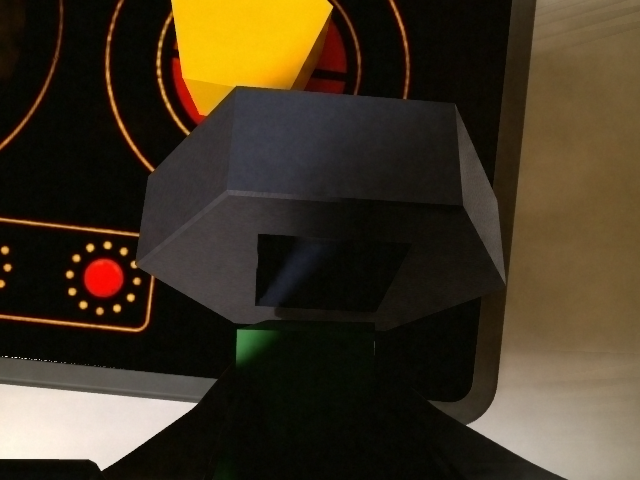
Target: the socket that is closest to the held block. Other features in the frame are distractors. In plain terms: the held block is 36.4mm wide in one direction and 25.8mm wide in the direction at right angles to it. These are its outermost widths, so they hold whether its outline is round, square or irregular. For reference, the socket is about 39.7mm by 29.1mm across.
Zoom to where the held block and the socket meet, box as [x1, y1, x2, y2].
[130, 90, 520, 480]
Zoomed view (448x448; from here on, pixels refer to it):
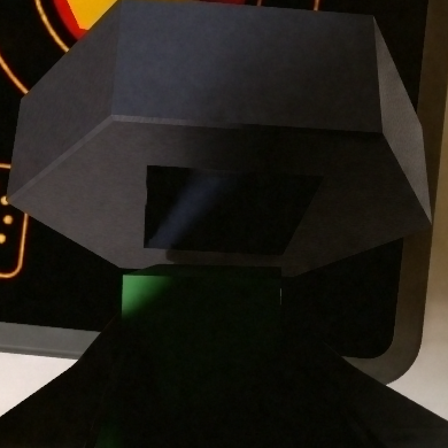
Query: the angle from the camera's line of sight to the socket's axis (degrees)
68 deg
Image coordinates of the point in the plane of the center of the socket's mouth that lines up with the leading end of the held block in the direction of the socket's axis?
[212, 224]
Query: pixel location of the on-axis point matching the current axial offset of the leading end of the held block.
[222, 263]
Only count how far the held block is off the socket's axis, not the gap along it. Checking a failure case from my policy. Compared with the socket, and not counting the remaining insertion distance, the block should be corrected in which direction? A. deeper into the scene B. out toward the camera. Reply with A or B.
B
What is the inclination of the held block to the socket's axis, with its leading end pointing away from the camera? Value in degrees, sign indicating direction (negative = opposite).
-22
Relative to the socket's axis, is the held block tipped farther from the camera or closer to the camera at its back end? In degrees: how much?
farther, 22 deg
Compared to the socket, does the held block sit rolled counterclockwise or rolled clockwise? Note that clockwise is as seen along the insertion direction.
counterclockwise
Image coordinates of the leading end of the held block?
[211, 270]
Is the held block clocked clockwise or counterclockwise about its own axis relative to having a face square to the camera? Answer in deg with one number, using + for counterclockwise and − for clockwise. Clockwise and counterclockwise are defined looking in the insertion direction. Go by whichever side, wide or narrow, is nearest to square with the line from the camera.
5
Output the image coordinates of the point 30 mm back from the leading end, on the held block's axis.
[207, 435]
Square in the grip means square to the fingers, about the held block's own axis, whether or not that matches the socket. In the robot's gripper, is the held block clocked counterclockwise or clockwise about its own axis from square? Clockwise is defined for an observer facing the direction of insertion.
counterclockwise
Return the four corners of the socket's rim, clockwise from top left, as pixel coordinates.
[146, 165], [324, 176], [282, 255], [143, 247]
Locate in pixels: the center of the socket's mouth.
[223, 216]
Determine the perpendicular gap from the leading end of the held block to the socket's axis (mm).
5 mm
